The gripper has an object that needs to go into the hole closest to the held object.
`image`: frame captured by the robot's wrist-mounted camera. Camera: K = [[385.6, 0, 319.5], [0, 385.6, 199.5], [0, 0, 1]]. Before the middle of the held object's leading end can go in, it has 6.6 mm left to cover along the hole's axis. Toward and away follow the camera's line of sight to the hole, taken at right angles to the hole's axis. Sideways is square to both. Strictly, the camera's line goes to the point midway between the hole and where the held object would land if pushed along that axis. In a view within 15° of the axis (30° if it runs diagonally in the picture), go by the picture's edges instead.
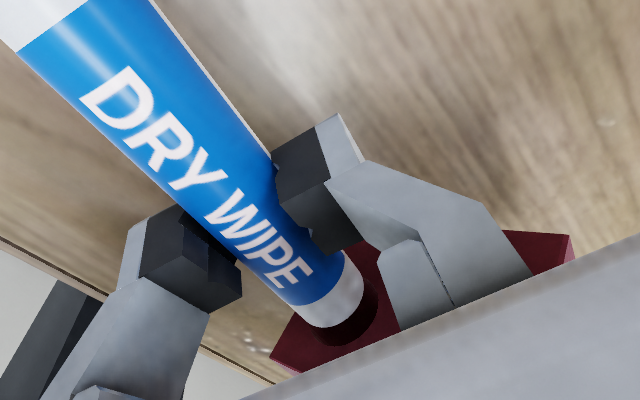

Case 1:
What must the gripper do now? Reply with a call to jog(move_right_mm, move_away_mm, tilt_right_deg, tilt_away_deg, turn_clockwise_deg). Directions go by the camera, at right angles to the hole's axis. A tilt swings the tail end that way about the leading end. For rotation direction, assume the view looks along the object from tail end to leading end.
jog(-0.5, -0.1, 0, 4, 0)
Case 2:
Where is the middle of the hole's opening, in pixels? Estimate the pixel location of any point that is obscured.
[342, 308]
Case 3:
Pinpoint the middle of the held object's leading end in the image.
[331, 294]
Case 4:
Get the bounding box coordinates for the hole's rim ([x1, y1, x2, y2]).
[309, 275, 378, 346]
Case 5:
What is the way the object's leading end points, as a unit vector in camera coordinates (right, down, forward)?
[0.46, 0.64, 0.61]
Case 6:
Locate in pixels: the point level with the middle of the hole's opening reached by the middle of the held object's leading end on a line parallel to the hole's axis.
[343, 307]
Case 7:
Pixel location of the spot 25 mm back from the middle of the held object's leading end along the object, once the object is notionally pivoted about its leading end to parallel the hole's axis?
[276, 234]
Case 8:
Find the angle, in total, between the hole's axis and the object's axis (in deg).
4
